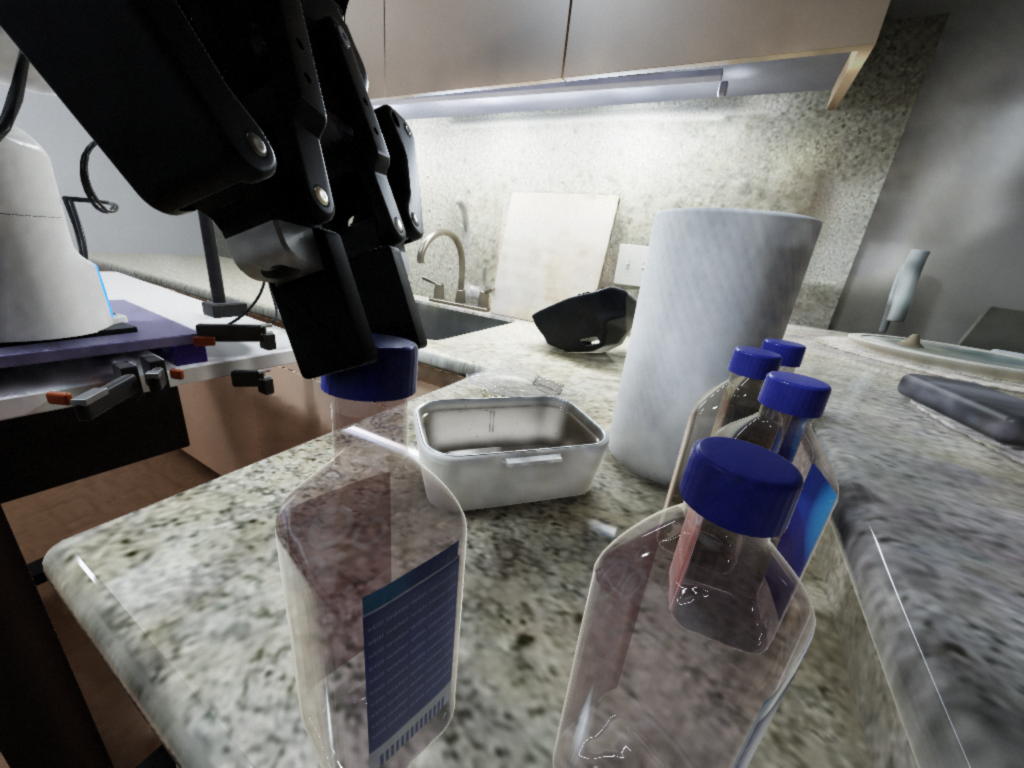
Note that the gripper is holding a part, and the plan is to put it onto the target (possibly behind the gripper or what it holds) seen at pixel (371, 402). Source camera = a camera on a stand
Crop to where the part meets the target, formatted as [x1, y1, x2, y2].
[300, 310, 460, 470]
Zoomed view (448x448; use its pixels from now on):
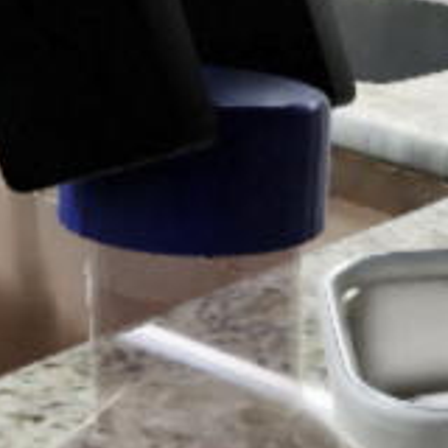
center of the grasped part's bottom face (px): [197, 216]
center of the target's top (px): [198, 258]
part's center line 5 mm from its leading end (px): [199, 177]
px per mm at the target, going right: 8.5
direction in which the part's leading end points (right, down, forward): [-0.14, 0.96, 0.25]
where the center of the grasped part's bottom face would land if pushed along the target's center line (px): [198, 259]
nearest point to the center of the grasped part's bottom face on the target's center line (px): [197, 216]
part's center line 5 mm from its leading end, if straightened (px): [196, 178]
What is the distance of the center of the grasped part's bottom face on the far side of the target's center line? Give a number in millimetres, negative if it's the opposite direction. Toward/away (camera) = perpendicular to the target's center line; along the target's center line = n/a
-0.3
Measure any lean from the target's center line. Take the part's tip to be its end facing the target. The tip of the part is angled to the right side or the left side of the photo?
It is angled to the left side.
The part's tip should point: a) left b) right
b
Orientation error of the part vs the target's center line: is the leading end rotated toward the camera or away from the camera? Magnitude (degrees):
toward, 4°
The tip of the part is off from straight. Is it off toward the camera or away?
toward
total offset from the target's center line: 0.3 mm
